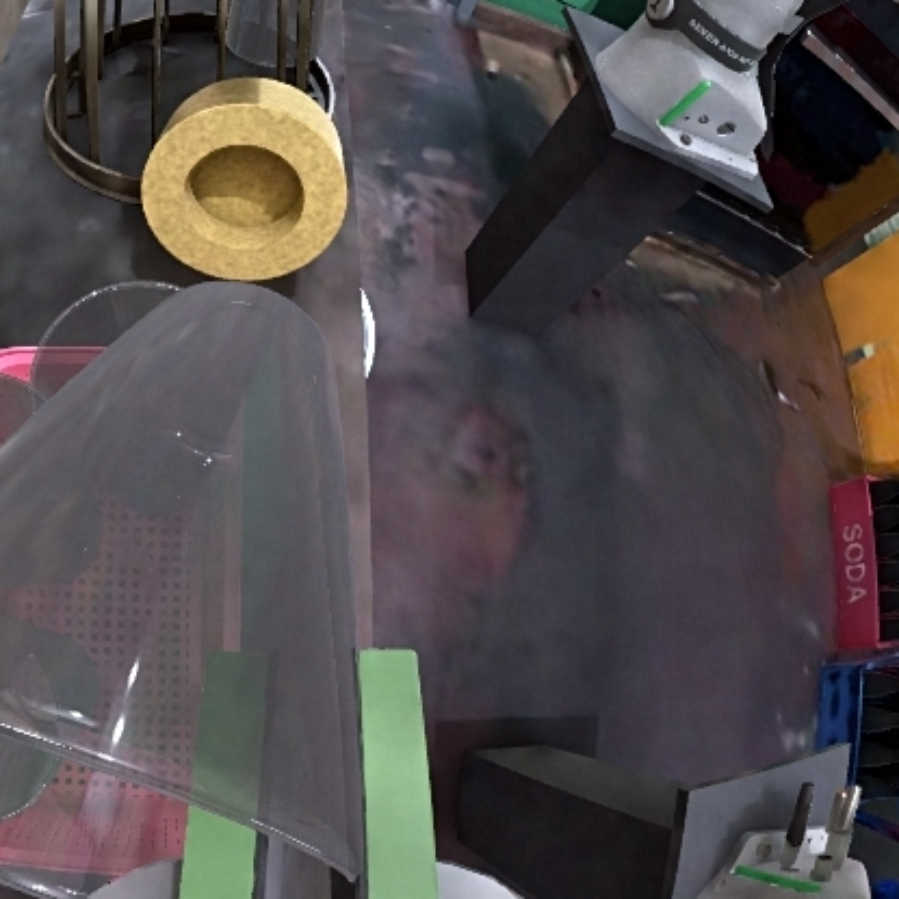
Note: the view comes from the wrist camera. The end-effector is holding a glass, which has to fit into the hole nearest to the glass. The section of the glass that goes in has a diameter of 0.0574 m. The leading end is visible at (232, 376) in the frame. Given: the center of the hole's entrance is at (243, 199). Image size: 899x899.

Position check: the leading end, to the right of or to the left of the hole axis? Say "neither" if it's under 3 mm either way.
Right
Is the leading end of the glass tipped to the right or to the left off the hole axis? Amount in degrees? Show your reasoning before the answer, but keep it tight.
Leading end at (232, 376)
50 mm back along its center line: (185, 495)
If it were straight, that would be at (215, 544)
The difference has a component of 34.8 px to the left
At about 4.97 px/mm, that's 34.8 / 4.97 = 7.0 mm
Its tail end leans asin(7.0 / 50) = 8° that way, so its leading end points to the right
Answer: 8° right
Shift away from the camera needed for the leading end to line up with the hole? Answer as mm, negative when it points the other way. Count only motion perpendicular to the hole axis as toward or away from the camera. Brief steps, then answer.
Leading end at (232, 376), hole at (243, 199)
Gap along the axis ≈ 150.9 mm
Pushed straight in, it lands at (262, 152)
Its miss has a component of 49.3 px nearer to the camera
Scale that way ≈ 1.88 px/mm
Offset = 49.3 / 1.88 = 26.2 mm
Answer: 26.2
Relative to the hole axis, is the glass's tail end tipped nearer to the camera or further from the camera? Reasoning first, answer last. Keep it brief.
If it were straight, the glass would be seen about 44° from end-on
It's seen about 29° from end-on
Its tail end leans 44 - 29 = 15° nearer to the camera, so its leading end points further from the camera
Answer: Nearer
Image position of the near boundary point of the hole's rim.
(251, 144)
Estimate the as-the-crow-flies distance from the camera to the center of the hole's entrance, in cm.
29.6 cm
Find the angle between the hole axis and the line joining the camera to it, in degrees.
27
